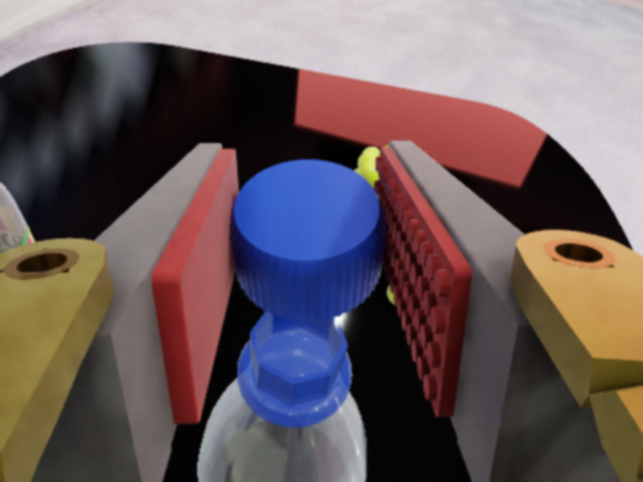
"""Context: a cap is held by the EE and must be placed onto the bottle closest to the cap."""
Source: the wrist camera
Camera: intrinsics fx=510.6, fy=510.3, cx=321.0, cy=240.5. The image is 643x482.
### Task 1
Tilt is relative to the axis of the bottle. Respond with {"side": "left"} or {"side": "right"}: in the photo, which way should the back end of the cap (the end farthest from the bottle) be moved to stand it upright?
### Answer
{"side": "right"}

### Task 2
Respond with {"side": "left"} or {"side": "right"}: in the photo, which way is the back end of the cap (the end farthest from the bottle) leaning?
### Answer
{"side": "left"}

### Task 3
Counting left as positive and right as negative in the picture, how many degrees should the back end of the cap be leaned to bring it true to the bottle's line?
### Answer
-6°
